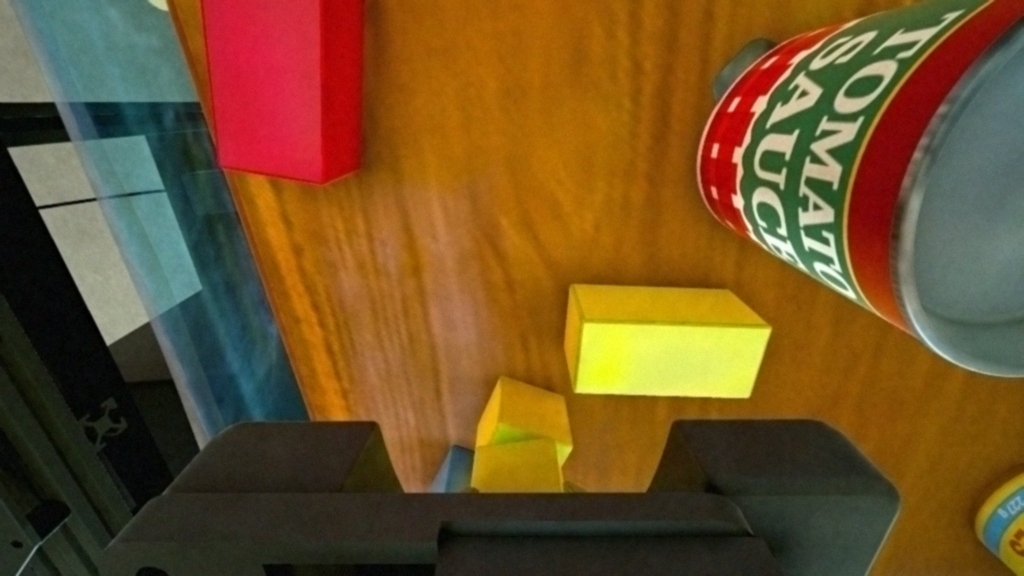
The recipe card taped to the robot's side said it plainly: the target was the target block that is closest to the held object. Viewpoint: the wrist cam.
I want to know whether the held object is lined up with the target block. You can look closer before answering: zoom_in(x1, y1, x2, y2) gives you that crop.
zoom_in(460, 386, 650, 576)
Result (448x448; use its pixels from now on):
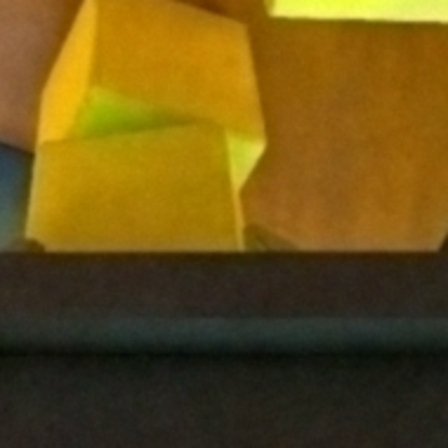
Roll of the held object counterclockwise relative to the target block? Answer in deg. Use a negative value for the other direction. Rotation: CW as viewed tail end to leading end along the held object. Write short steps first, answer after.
Across its leading end, its midline runs from (56, 211) to (239, 190)
Matched to the target block, that would run from (60, 175) to (231, 226)
So it's rolled about 31° counterclockwise
Answer: 31
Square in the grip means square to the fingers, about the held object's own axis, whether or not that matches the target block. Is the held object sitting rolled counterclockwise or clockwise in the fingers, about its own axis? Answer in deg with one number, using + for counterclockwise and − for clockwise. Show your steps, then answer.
Across its leading end, its midline runs from (56, 211) to (239, 190)
Square in the fingers, that would run from (54, 201) to (239, 201)
So it's rolled about 9° counterclockwise
Answer: 9
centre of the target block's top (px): (145, 183)
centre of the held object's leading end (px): (147, 201)
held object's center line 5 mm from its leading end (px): (147, 227)
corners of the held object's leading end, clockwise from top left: (36, 139), (226, 116), (250, 258), (74, 277)
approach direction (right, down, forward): [0.01, -0.40, 0.92]
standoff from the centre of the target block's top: 1.1 mm
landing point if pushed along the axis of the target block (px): (146, 195)
